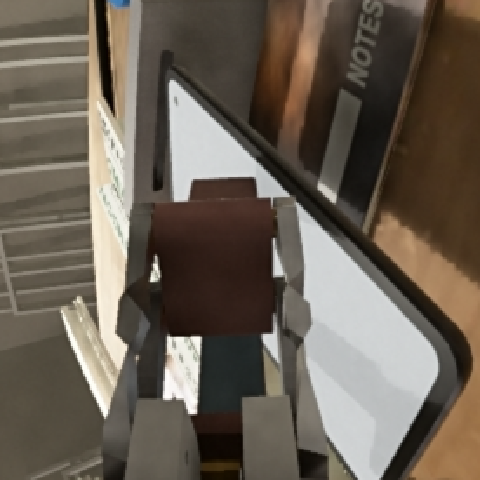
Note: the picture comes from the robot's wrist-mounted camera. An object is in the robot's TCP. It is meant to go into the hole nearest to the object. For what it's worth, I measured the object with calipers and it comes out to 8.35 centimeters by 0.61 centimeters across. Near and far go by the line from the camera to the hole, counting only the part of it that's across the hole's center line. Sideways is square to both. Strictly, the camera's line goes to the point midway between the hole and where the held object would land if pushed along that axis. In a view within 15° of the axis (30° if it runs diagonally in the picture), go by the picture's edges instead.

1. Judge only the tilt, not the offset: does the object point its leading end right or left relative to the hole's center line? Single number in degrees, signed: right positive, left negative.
0
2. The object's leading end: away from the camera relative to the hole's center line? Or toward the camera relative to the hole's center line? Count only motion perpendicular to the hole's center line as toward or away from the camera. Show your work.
Leading end at (172, 139), hole at (161, 125)
Gap along the axis ≈ 20.7 mm
Pushed straight in, it lands at (157, 121)
Its miss has a component of 6.0 px toward the camera
Scale that way ≈ 1.55 px/mm
Offset = 6.0 / 1.55 = 3.9 mm
=> toward
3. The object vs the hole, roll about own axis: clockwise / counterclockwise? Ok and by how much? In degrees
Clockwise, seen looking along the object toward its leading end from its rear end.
counterclockwise, 5°
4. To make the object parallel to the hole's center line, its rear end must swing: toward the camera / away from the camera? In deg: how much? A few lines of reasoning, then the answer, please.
If it were straight, the object would be seen about 37° from end-on
It's seen about 33° from end-on
Its rear end leans 37 - 33 = 4° toward the camera, so its leading end points away from the camera
=> away, 4°
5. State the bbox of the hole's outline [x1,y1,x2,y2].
[151, 49, 174, 192]
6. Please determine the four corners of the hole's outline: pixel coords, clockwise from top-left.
(160, 50), (174, 49), (163, 190), (151, 192)
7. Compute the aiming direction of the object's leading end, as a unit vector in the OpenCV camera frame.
[-0.45, -0.59, 0.67]
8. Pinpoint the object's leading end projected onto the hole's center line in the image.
(176, 144)
